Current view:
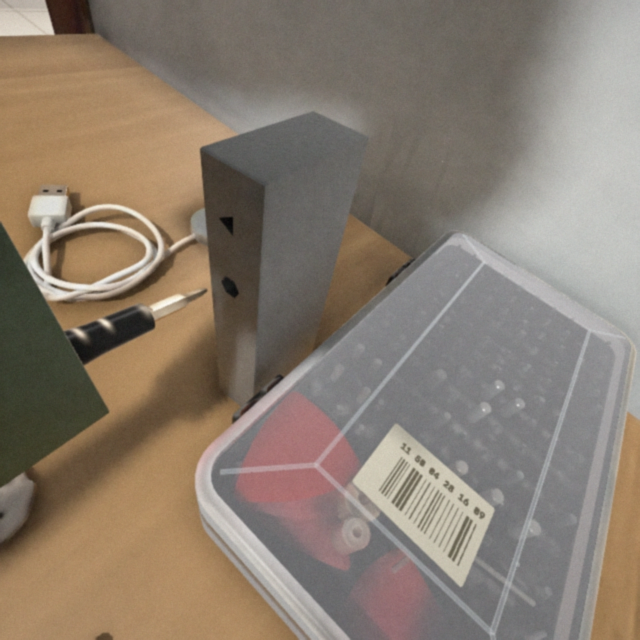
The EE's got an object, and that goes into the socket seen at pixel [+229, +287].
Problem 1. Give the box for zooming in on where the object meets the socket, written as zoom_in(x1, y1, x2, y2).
zoom_in(110, 250, 270, 410)
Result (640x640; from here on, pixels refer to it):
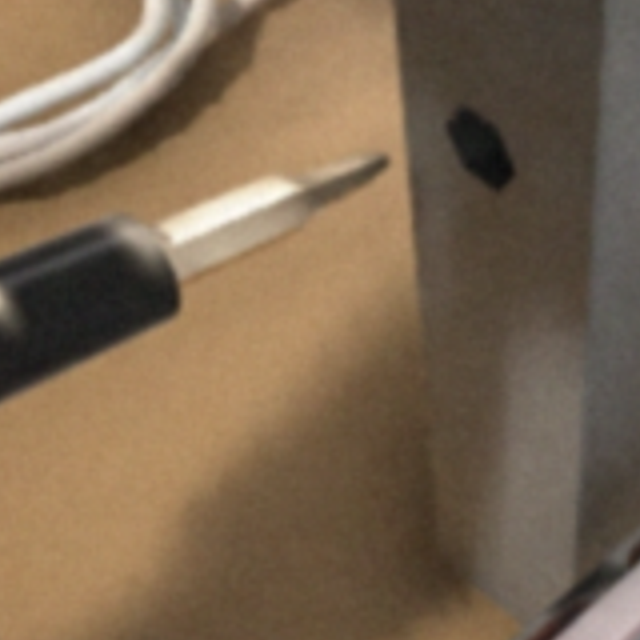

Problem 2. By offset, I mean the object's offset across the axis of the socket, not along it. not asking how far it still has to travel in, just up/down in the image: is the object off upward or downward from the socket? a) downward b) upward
b

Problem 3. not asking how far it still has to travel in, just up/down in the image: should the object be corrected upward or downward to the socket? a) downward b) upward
a

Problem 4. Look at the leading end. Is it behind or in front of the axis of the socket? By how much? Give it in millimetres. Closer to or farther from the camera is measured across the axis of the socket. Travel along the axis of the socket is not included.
6.8 mm behind

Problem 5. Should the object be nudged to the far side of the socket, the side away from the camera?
No

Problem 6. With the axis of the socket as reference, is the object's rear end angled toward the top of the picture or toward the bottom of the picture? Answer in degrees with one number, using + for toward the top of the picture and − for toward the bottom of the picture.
+7

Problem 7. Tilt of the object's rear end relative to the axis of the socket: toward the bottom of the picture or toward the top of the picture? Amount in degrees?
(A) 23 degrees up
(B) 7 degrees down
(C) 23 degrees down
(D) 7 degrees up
D

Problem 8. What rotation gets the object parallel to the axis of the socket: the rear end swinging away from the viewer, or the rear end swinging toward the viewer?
away

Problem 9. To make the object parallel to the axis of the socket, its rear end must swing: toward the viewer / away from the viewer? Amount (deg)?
9 degrees away
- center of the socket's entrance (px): [479, 148]
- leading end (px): [386, 159]
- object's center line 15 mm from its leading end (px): [194, 244]
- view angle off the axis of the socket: 61 degrees
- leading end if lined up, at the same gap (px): [450, 168]
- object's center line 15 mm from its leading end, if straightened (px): [199, 278]
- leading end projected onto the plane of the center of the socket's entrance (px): [415, 140]
